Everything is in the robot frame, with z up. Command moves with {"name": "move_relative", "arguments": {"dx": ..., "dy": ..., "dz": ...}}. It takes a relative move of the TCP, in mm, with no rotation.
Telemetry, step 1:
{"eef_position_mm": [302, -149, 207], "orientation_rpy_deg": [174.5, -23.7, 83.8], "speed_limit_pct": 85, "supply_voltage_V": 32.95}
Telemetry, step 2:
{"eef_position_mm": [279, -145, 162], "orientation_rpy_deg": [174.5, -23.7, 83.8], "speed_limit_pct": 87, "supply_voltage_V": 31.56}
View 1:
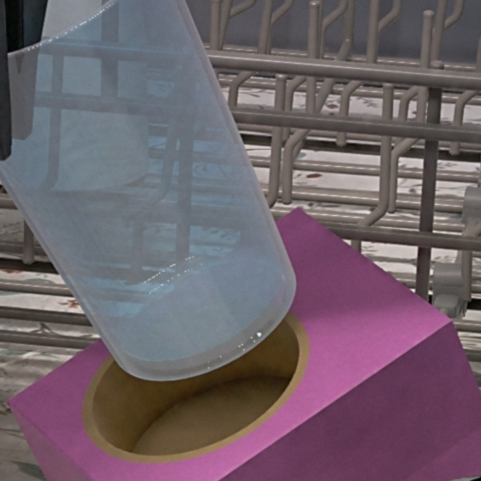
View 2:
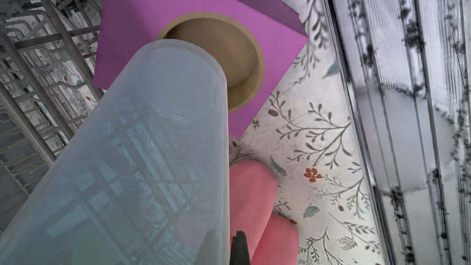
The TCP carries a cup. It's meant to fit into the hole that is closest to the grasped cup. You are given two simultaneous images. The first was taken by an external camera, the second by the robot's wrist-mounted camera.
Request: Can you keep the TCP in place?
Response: {"name": "move_relative", "arguments": {"dx": 0, "dy": 0, "dz": 0}}

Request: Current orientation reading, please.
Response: [174.5, -23.7, 83.8]

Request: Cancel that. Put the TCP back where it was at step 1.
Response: {"name": "move_relative", "arguments": {"dx": 23, "dy": -4, "dz": 45}}
